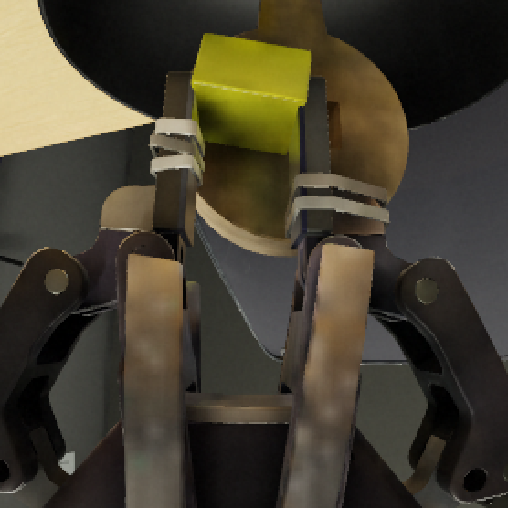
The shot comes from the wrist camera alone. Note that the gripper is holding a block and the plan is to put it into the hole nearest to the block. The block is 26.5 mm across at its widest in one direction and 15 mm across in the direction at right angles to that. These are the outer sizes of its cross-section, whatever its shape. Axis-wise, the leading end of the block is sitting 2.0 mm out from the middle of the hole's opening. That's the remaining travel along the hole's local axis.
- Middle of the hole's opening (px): (296, 122)
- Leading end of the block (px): (244, 124)
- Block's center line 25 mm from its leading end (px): (251, 75)
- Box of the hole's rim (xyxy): [249, 96, 342, 149]
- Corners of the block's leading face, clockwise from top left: (203, 94), (292, 110), (286, 156), (193, 139)
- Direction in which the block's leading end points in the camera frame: [-0.07, 0.44, 0.90]
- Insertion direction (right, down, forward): [-0.07, 0.40, 0.91]
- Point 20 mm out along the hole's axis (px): (309, 88)
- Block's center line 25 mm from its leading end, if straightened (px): (252, 79)
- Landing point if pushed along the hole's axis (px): (243, 127)
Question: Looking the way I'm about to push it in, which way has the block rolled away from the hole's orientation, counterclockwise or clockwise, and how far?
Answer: Clockwise, 8°.
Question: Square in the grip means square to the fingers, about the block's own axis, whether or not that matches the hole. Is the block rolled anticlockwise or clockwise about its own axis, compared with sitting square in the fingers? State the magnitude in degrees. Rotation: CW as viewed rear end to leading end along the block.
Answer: Clockwise, 8°
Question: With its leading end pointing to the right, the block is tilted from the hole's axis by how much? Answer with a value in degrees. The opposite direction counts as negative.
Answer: 1
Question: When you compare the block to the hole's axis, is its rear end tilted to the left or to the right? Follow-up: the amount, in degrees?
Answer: Left, 1°
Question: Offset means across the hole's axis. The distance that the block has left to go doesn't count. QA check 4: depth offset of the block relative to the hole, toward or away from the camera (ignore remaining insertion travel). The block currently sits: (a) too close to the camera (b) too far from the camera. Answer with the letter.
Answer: a
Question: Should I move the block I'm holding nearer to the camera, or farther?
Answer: I should move it farther.
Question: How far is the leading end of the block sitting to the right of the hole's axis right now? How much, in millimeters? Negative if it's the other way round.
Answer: -14.3
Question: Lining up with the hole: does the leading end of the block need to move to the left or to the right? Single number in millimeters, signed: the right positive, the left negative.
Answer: 14.3
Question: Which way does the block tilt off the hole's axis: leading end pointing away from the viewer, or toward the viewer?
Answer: Toward
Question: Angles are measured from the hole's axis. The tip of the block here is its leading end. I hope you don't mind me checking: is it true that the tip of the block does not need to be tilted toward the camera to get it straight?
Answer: Yes
